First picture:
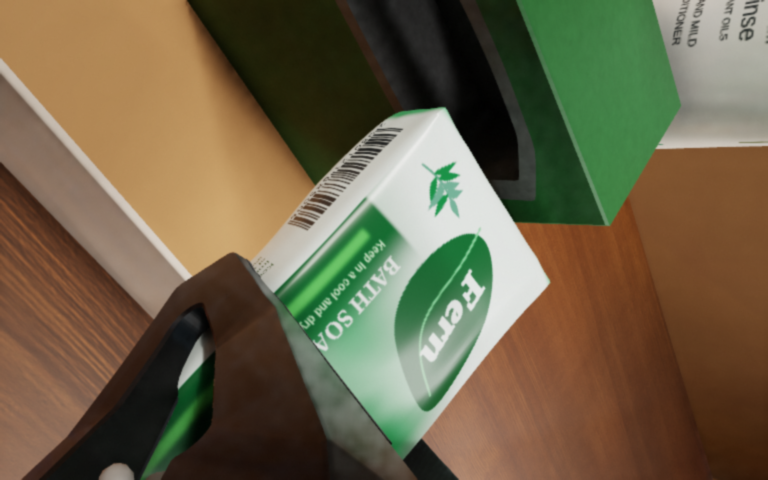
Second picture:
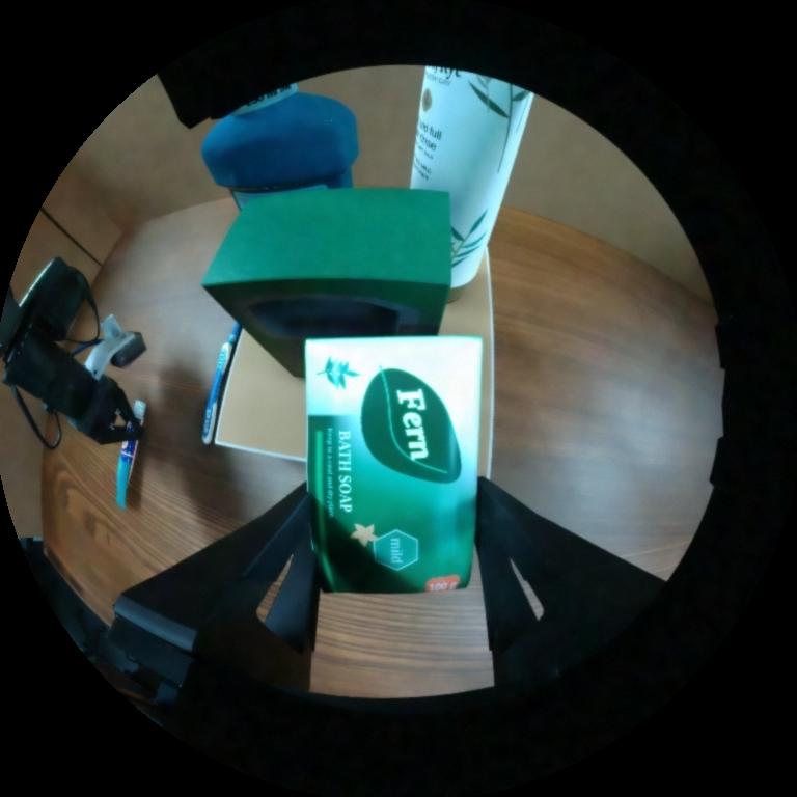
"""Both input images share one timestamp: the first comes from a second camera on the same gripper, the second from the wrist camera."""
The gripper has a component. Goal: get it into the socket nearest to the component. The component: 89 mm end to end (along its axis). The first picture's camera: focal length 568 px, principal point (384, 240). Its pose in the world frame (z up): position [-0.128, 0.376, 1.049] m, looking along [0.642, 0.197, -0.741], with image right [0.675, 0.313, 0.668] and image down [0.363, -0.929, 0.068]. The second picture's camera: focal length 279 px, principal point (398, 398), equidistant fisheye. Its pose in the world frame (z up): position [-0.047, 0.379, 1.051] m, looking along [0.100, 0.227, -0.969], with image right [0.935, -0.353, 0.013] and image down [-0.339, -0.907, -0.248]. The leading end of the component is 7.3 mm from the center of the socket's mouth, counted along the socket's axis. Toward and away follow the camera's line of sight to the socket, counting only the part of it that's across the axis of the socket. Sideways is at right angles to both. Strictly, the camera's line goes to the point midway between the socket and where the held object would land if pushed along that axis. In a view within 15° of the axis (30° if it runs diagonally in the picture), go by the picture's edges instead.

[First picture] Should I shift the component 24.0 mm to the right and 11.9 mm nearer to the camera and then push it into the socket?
No. That move goes the wrong way. Swing the component's tail end 13.9° nearer to the camera, pivoting on its leading end. Move the component 24.0 mm to the left and 11.9 mm nearer to the camera. Then guide it straight in.
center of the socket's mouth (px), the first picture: (436, 79)
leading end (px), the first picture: (477, 195)
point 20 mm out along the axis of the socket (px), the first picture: (383, 133)
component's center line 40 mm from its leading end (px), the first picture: (363, 326)
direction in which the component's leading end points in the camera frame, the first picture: [0.65, -0.72, 0.23]
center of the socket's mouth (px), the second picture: (324, 321)
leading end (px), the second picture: (394, 340)
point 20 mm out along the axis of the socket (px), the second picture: (314, 371)
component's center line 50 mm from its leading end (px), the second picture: (396, 488)
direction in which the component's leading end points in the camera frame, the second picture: [-0.01, -1.00, 0.03]
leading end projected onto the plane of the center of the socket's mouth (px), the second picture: (396, 321)
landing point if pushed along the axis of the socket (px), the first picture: (493, 175)
